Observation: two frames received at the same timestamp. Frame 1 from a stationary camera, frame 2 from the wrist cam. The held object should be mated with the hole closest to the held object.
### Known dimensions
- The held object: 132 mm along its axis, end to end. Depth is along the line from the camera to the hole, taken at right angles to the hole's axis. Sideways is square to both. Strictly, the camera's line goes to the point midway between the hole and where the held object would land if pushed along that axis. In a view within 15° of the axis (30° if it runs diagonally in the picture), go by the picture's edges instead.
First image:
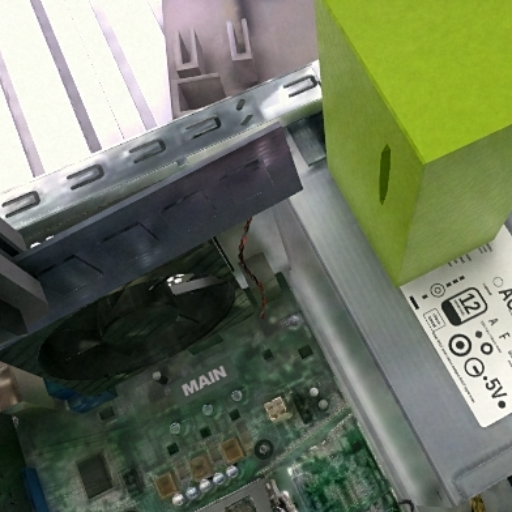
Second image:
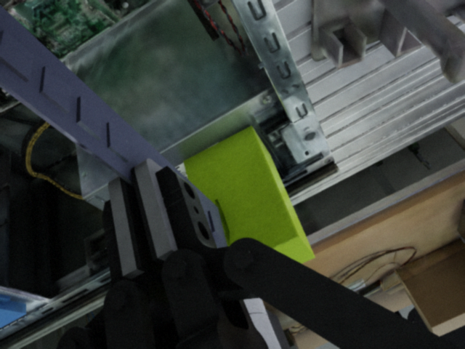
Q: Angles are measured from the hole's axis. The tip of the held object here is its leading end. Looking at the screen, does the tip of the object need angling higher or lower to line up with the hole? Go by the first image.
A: Lower
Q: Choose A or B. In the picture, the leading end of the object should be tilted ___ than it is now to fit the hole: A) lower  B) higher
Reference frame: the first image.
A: A
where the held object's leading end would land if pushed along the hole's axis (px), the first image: (377, 121)
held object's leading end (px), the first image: (292, 159)
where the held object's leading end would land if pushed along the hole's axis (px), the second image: (238, 244)
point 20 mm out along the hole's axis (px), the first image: (310, 210)
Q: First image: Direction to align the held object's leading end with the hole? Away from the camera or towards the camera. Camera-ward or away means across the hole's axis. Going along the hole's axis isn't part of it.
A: away
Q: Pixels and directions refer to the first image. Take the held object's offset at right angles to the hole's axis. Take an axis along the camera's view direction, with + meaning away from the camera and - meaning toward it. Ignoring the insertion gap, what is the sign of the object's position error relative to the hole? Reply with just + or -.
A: -
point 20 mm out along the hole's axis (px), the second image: (206, 208)
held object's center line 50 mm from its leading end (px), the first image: (77, 270)
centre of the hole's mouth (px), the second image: (222, 221)
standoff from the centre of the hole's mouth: 21 mm
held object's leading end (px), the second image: (222, 231)
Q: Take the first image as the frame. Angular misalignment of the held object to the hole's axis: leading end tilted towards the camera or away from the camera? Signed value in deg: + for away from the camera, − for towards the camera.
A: -3
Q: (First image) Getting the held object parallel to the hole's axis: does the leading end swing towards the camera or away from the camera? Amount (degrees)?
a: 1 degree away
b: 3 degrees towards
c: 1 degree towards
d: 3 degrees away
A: d
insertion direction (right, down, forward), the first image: [0.89, -0.43, 0.17]
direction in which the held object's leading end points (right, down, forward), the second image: [0.43, 0.50, 0.75]
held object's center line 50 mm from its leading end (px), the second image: (166, 183)
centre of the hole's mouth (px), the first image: (384, 177)
